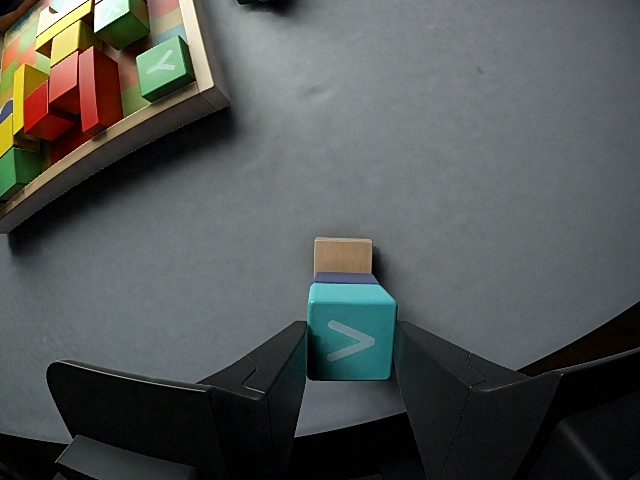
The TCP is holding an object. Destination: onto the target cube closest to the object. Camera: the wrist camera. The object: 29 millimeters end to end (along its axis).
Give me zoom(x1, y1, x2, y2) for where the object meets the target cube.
zoom(260, 250, 390, 380)
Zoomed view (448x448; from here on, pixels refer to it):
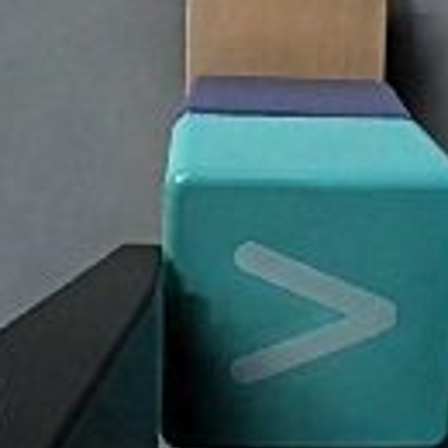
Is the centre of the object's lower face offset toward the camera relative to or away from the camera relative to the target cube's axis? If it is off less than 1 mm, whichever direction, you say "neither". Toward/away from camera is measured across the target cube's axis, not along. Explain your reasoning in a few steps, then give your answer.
Leading end at (293, 234), target cube at (292, 230)
Gap along the axis ≈ 3.0 mm
Pushed straight on, it lands at (292, 227)
Its miss has a component of 2.6 px toward the camera
Scale that way ≈ 7.8 px/mm
Offset = 2.6 / 7.8 = 0.3 mm
Final answer: neither
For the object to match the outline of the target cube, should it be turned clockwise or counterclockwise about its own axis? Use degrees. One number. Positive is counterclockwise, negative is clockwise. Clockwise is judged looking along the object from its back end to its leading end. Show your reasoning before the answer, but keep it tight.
Across its leading end, its midline runs from (170, 231) to (413, 235)
Matched to the target cube, that would run from (170, 231) to (413, 235)
So it's rolled about 0°
Final answer: 0
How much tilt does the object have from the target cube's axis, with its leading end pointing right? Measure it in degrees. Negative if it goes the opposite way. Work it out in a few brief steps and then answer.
Leading end at (293, 234)
20 mm back along its center line: (308, 289)
If it were straight, that would be at (297, 290)
The difference has a component of 10.4 px right
At about 9.8 px/mm, that's 10.4 / 9.8 = 1.1 mm
Its back end leans asin(1.1 / 20) = 3° that way, so its leading end points left
Final answer: -3
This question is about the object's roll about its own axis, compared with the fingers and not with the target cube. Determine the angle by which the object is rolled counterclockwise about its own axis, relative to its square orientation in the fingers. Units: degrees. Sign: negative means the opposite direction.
-1
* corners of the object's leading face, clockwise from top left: (173, 111), (421, 117), (405, 346), (168, 344)
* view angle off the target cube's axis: 17°
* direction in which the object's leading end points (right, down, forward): [0.00, -0.05, 1.00]
